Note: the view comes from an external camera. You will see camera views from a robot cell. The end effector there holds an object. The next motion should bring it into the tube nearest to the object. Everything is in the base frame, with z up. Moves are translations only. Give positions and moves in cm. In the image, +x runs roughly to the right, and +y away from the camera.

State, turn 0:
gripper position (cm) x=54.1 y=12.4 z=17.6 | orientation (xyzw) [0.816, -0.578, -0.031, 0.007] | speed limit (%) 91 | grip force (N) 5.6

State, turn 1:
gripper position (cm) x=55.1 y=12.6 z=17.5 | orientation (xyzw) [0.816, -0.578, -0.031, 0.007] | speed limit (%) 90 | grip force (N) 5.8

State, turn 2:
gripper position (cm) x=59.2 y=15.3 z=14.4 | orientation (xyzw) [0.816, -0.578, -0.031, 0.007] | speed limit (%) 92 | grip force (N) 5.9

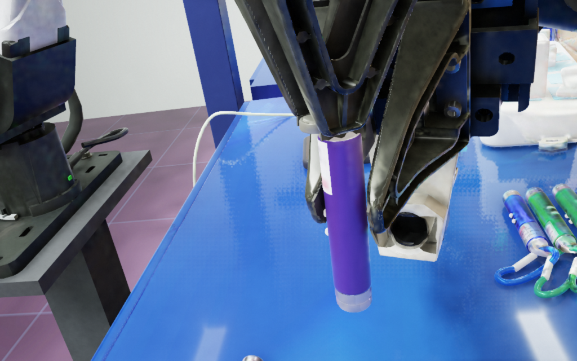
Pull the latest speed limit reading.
92%
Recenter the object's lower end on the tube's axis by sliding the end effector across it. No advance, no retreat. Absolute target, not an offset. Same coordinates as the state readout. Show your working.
Now at x=59.2 y=15.3 z=14.4
Move by x=0.7 y=-0.1 z=0.0
x: 59.2 + 0.7 = 59.9
y: 15.3 - 0.1 = 15.2
z: 14.4 + 0.0 = 14.4
=> x=59.9 y=15.2 z=14.4
